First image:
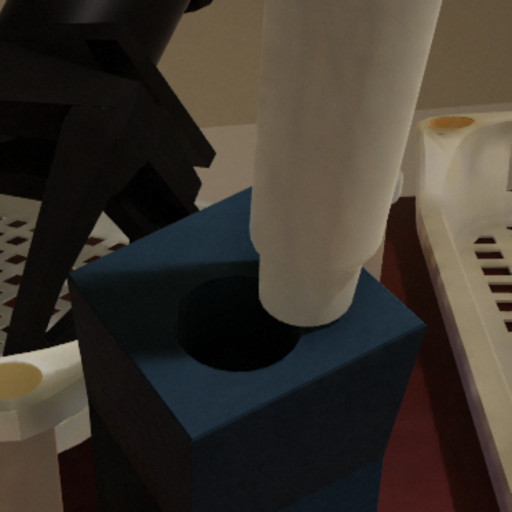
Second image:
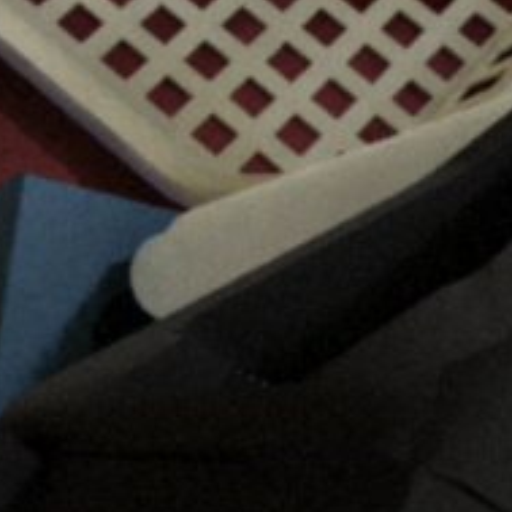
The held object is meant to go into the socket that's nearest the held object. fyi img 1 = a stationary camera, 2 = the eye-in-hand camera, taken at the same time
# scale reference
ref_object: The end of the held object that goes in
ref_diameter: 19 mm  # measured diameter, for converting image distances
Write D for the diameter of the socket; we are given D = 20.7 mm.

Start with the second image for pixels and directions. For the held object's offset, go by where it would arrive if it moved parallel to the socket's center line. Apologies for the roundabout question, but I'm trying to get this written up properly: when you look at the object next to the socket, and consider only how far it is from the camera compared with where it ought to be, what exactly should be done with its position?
Move it closer to the camera
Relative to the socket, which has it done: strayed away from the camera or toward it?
away
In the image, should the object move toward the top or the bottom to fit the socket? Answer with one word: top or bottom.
bottom
